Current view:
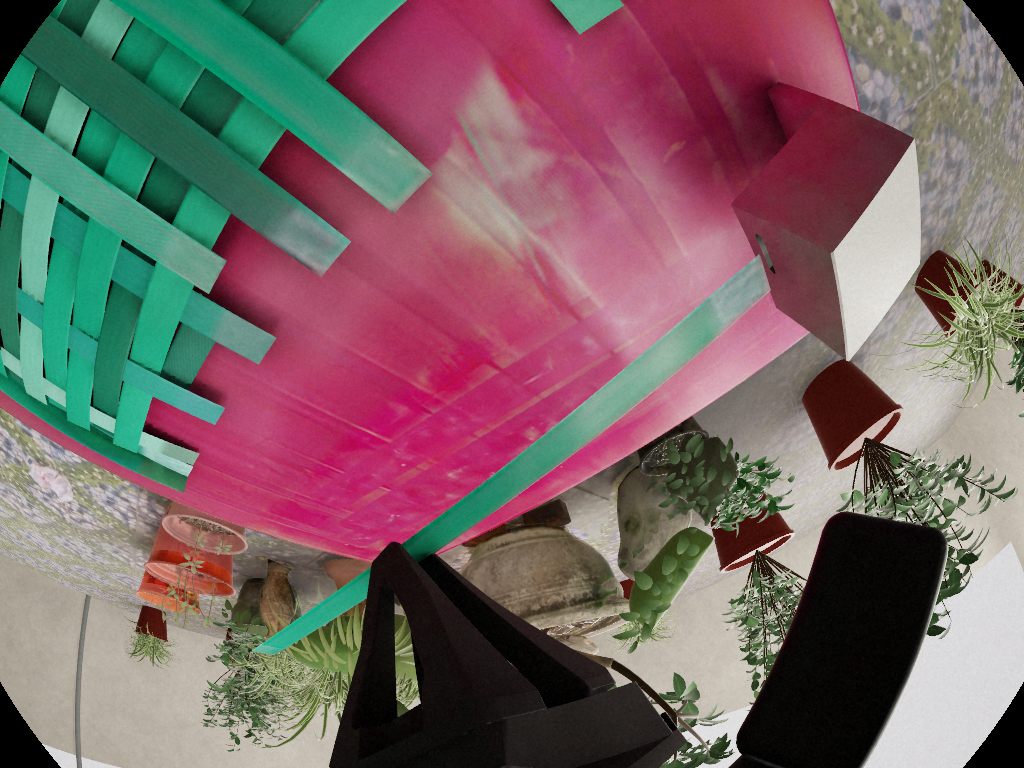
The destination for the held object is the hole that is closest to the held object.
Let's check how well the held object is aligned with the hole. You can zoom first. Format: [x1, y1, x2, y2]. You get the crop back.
[620, 220, 830, 430]
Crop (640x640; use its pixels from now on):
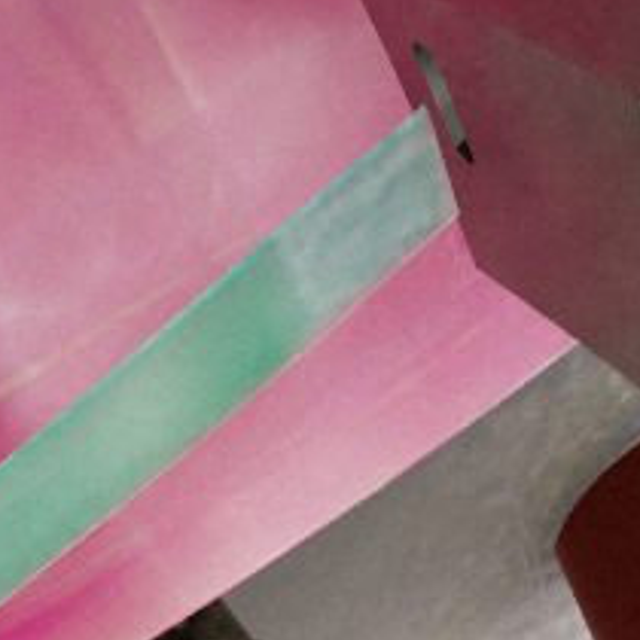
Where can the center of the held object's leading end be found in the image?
(443, 162)
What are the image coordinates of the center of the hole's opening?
(447, 107)
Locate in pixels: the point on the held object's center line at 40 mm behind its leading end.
(126, 446)
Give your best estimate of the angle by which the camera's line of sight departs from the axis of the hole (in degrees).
68°
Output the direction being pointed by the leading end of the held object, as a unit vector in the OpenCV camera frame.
[0.72, -0.64, -0.26]
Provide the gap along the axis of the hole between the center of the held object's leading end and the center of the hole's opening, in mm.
6.2 mm
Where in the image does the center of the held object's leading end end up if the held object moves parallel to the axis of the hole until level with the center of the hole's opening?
(483, 117)
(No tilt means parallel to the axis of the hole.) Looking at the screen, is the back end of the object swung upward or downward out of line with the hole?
upward
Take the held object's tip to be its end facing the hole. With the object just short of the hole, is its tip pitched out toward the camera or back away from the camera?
Back away from the camera
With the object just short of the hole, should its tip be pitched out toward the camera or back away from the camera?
Out toward the camera
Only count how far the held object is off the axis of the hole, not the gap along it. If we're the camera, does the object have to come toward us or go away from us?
away from us
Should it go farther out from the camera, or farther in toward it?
Farther out from the camera, 4.6 mm.
